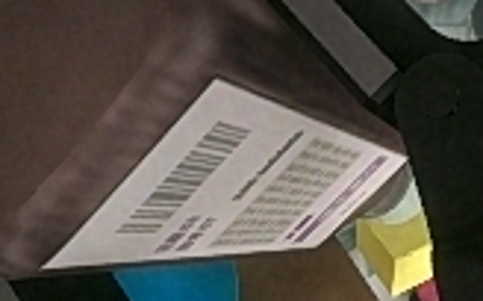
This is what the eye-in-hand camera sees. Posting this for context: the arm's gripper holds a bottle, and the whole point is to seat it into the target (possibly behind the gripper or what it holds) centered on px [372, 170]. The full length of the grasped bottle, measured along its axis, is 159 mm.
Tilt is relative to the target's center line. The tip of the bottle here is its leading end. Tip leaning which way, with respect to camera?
Away from the camera.

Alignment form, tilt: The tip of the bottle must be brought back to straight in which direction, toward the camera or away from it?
The tip must be brought back 19° toward the camera.

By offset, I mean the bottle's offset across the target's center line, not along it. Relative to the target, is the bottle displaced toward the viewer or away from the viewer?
Toward the viewer

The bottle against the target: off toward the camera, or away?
toward the camera
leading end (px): (366, 167)
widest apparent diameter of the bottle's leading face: 85 px
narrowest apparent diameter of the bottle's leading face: 79 px
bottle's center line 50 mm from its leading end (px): (316, 151)
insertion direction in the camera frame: [0.59, 0.10, 0.80]
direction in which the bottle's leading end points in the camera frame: [0.31, 0.01, 0.95]
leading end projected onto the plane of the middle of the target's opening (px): (379, 172)
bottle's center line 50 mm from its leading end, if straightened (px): (274, 139)
